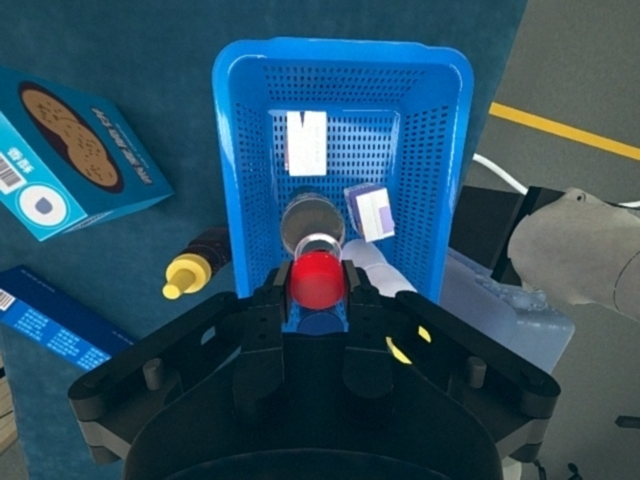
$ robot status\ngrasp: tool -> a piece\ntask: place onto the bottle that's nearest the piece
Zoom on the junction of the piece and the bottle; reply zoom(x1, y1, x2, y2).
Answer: zoom(270, 210, 370, 310)
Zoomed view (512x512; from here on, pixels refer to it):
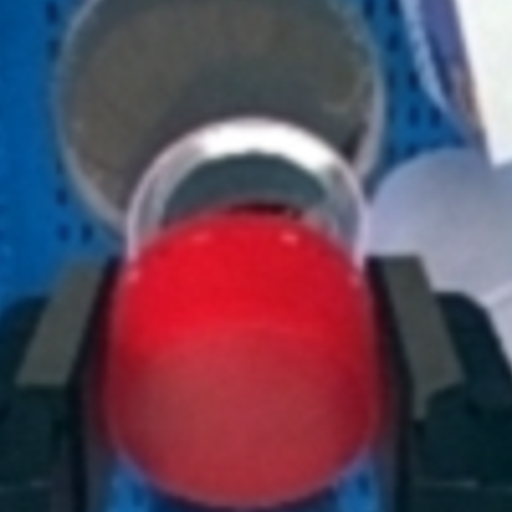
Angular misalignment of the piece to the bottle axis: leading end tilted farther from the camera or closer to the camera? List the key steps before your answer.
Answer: If it were straight, the piece would be seen about 25° from end-on
It's seen about 40° from end-on
Its rear end leans 40 - 25 = 15° farther from the camera, so its leading end points closer to the camera
Final answer: Closer
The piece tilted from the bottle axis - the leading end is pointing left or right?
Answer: Right
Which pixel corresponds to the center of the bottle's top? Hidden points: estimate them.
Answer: (259, 284)
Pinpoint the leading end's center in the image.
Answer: (242, 317)
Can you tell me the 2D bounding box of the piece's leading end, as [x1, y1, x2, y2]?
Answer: [112, 211, 371, 412]
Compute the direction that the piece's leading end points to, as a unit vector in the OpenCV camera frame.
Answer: [-0.01, -0.54, 0.84]
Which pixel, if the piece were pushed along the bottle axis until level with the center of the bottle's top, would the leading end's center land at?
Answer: (237, 286)
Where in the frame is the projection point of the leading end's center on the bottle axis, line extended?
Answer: (266, 314)
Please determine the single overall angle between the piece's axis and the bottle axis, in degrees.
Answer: 16 degrees
